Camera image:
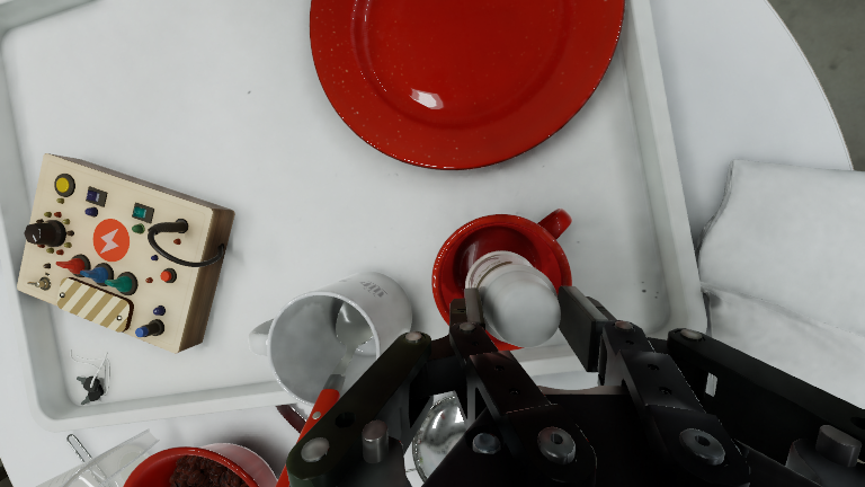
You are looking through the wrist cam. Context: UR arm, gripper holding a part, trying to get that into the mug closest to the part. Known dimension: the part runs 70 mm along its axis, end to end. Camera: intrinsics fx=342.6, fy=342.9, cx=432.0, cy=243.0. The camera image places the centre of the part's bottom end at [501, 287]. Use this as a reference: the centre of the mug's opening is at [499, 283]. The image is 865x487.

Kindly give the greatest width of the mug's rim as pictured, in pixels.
128 px

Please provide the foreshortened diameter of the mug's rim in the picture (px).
123 px

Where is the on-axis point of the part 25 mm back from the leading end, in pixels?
[509, 294]

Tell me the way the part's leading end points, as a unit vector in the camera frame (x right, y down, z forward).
[0.05, -0.04, 1.00]

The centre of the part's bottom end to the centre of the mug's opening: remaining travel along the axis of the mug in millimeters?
Can't tell exactly when looking along the axis: about 8 to 32 mm. A look from the side would settle it.

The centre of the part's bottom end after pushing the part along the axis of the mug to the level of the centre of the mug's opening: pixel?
[500, 283]

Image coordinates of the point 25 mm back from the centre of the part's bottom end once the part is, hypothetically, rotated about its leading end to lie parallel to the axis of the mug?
[504, 294]

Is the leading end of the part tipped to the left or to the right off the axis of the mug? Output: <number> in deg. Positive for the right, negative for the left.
-5.9

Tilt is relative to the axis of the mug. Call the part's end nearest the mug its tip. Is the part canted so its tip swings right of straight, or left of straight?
Left

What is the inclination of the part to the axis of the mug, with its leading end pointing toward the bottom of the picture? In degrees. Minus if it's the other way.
-0.3
